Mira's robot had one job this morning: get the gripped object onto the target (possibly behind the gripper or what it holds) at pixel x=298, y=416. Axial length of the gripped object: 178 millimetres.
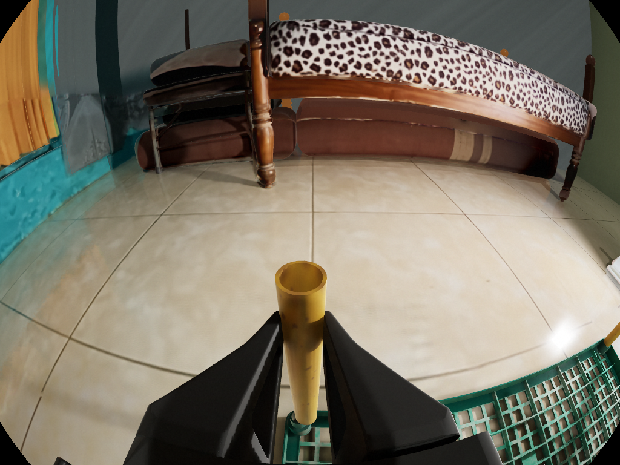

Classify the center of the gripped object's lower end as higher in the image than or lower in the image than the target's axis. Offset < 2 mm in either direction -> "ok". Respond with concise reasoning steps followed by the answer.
Bottom at [306, 415], target at [298, 416]
Gap along the axis ≈ 2.5 mm
Pushed straight on, it lands at [306, 416]
Its miss has a component of 0.2 px up in the image
Scale that way ≈ 0.96 px/mm
Offset = 0.2 / 0.96 = 0.2 mm
Final answer: ok
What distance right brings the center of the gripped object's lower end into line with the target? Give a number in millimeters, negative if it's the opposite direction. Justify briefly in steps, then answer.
Bottom at [306, 415], target at [298, 416]
Gap along the axis ≈ 2.5 mm
Pushed straight on, it lands at [306, 416]
Its miss has a component of 8.1 px right
Scale that way ≈ 1.08 px/mm
Offset = 8.1 / 1.08 = 7.5 mm
Final answer: -7.5
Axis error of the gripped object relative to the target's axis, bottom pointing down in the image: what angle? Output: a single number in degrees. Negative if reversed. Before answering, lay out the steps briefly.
Bottom at [306, 415]
50 mm back along its center line: [305, 398]
If it were straight, that would be at [304, 400]
The difference has a component of 1.8 px up in the image
At about 1.17 px/mm, that's 1.8 / 1.17 = 1.5 mm
Its top leans asin(1.5 / 50) = 2° that way, so its bottom points down in the image
Final answer: 2
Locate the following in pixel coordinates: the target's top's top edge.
[298, 409]
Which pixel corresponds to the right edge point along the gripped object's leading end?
[316, 415]
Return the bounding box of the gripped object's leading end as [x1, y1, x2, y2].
[295, 406, 316, 425]
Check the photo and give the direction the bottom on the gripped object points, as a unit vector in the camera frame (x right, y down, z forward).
[0.00, 0.85, 0.53]
